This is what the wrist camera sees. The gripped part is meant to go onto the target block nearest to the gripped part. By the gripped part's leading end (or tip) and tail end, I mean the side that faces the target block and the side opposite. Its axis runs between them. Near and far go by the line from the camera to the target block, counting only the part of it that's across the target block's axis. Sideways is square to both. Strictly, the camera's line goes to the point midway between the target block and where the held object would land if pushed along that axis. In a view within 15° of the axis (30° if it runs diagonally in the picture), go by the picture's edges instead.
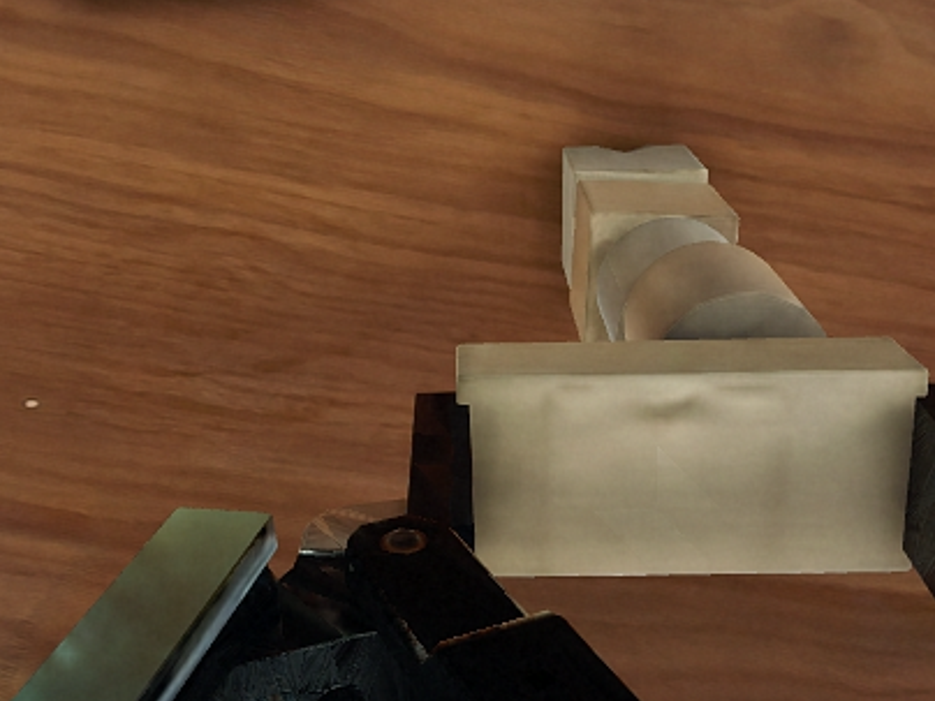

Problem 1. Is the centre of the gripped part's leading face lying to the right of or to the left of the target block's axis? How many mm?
Left, 12.7 mm
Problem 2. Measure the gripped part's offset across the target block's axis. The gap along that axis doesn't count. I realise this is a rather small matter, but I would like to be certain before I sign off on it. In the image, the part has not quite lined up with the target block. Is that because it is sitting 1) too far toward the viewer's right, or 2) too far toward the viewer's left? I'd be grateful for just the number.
2
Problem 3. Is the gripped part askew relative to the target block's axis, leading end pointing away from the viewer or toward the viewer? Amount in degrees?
Away, 3°
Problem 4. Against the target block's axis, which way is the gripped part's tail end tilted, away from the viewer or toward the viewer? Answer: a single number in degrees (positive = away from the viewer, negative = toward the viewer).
-3
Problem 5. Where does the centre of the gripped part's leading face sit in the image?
[670, 435]
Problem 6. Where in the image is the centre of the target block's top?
[742, 383]
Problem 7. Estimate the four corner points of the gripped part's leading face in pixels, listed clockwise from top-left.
[456, 342], [891, 334], [876, 524], [460, 530]
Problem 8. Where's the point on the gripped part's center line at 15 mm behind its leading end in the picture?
[688, 476]
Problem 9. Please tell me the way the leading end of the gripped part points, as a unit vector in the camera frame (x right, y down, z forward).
[0.02, -0.27, 0.96]
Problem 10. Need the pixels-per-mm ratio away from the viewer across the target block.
6.0
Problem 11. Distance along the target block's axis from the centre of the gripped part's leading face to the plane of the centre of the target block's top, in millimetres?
14.1 mm
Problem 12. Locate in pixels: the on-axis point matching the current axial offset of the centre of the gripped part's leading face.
[764, 419]
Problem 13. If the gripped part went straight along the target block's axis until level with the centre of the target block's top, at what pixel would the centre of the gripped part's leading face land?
[654, 397]
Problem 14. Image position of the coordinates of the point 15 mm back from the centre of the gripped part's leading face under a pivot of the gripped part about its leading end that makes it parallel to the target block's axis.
[689, 481]
